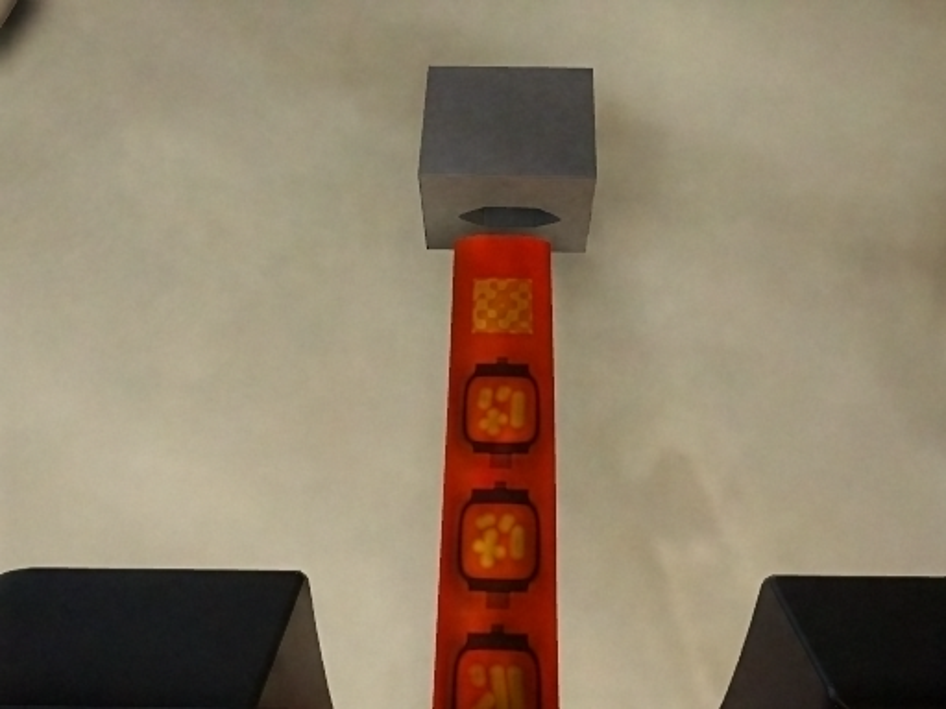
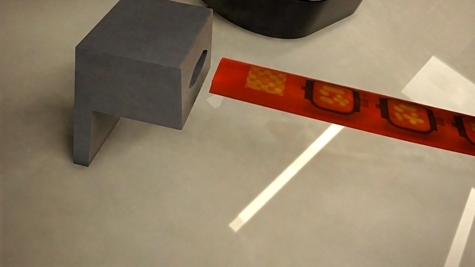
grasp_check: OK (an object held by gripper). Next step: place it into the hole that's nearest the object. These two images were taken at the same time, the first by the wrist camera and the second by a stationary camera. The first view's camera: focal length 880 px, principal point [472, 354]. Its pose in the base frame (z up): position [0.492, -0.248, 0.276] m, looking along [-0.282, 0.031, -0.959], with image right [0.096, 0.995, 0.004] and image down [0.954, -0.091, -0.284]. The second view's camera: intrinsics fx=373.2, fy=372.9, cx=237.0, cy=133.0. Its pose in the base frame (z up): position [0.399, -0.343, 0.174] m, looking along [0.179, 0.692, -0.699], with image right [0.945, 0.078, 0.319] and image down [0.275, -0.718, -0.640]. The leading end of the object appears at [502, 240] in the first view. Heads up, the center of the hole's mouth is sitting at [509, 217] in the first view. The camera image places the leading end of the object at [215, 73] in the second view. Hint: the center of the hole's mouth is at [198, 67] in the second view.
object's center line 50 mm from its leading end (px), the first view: [499, 443]
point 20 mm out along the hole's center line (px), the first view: [508, 287]
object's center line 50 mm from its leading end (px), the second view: [348, 105]
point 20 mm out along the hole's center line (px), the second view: [250, 78]
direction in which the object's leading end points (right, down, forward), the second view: [-0.97, -0.24, 0.03]
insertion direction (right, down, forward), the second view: [-0.97, -0.22, 0.08]
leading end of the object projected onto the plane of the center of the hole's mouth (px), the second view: [197, 69]
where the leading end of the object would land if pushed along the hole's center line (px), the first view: [503, 216]

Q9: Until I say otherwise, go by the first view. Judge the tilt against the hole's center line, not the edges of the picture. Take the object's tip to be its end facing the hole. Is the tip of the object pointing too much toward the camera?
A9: Yes

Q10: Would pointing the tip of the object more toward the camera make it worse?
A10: Yes
